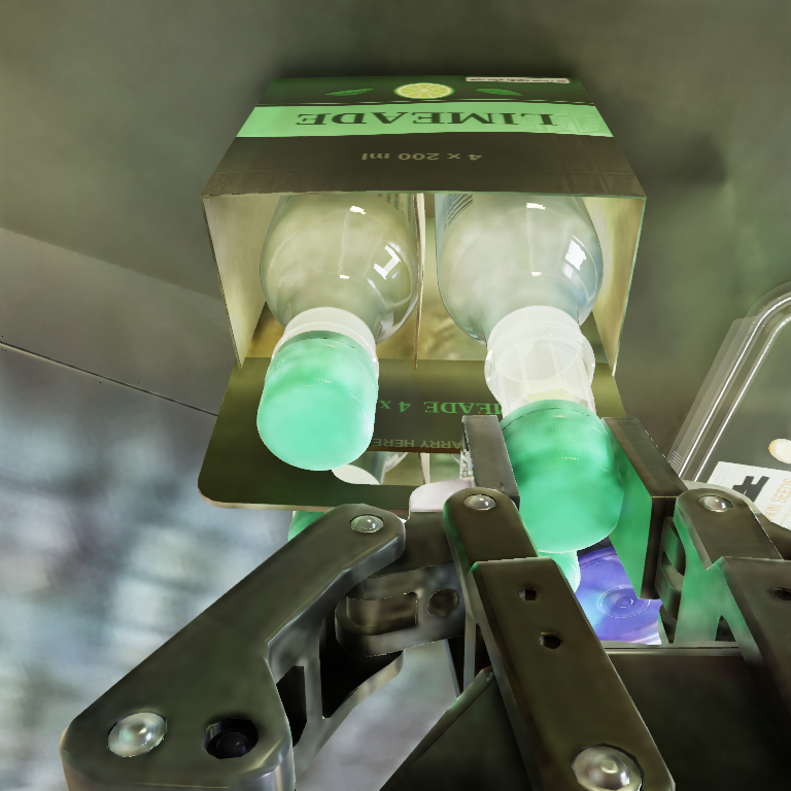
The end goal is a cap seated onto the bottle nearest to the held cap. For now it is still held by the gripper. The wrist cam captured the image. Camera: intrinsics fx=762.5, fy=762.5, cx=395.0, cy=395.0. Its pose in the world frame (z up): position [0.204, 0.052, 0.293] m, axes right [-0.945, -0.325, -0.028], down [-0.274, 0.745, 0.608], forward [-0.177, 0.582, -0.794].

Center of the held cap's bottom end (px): (547, 444)
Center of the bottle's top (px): (550, 421)
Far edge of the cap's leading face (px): (556, 485)
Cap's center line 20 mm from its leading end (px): (562, 509)
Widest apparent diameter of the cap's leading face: 117 px
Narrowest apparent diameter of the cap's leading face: 87 px
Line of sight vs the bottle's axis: 40°
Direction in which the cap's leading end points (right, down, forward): [0.02, -0.59, 0.81]
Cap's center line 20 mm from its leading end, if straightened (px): (560, 510)
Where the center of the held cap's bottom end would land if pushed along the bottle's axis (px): (546, 438)

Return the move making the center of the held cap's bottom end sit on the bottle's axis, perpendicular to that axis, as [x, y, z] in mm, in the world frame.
[1.3, -4.8, 0.0]

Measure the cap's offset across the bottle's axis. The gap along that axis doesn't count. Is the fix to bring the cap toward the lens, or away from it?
Toward the lens, 5 mm.

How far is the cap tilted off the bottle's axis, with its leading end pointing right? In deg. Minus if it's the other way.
-1

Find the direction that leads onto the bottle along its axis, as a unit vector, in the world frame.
[0.00, 0.00, -1.00]
